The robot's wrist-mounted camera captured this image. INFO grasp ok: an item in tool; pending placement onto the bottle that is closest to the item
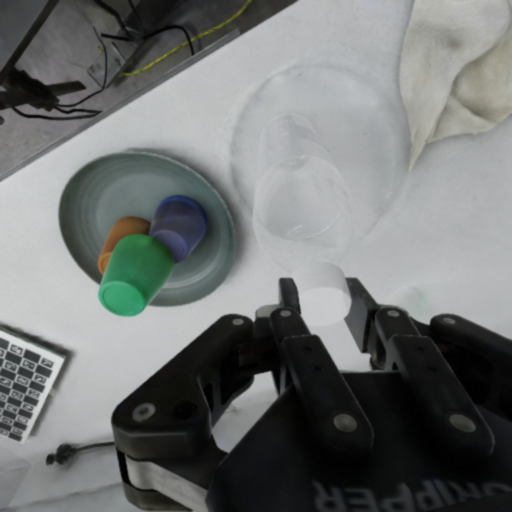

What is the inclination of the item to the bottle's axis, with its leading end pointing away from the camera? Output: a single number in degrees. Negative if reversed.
-8
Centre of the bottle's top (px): [312, 260]
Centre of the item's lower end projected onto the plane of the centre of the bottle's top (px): [312, 262]
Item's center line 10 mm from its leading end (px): [319, 296]
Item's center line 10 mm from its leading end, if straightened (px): [318, 294]
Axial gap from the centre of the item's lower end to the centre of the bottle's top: 18.8 mm
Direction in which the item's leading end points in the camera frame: [0.00, -0.65, 0.76]
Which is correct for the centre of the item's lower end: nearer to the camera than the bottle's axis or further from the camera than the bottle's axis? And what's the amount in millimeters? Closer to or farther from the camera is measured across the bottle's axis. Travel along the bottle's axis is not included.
1.7 mm further
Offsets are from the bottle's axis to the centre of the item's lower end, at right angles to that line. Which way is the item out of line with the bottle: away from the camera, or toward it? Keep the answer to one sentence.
It is out of line away from the camera.
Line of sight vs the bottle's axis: 34°
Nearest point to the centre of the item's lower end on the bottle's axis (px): [316, 279]
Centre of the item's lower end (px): [316, 282]
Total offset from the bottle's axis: 1.7 mm
